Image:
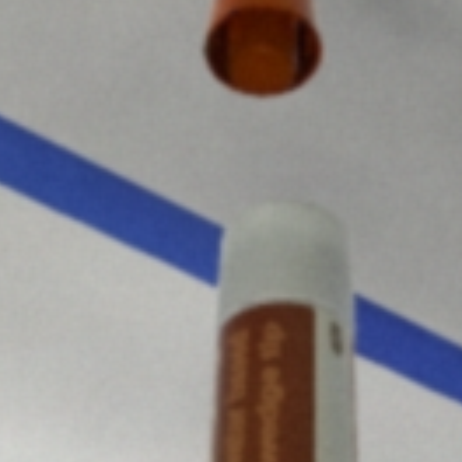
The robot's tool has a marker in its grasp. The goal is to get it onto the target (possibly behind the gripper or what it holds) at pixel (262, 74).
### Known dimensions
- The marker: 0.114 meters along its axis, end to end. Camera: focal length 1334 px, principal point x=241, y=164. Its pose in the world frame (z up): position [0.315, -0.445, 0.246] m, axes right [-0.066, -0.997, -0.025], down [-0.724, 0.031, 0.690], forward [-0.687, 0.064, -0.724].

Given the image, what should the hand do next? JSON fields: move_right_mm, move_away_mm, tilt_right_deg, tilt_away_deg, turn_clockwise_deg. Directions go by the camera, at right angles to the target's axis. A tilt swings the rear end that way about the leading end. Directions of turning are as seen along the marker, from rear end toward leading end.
{"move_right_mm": -3.7, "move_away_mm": -2.1, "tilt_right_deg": 1, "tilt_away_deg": 0, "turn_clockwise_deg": 0}
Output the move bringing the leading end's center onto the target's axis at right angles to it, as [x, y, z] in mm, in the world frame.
[2.4, 3.5, 0.0]
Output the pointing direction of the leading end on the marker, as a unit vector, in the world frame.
[0.00, -0.01, -1.00]
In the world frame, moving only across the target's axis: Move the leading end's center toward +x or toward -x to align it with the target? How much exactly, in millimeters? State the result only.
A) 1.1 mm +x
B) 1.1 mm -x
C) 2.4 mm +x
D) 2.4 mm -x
C
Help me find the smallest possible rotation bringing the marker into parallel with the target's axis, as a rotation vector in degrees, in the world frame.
[1, 0, 0]
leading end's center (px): x=286, y=244
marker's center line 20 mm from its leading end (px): x=284, y=364
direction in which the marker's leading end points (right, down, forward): [0.04, -0.69, 0.72]
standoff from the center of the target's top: 33.0 mm
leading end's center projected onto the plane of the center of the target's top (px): x=286, y=85
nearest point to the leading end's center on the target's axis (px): x=259, y=233
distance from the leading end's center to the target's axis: 4.2 mm
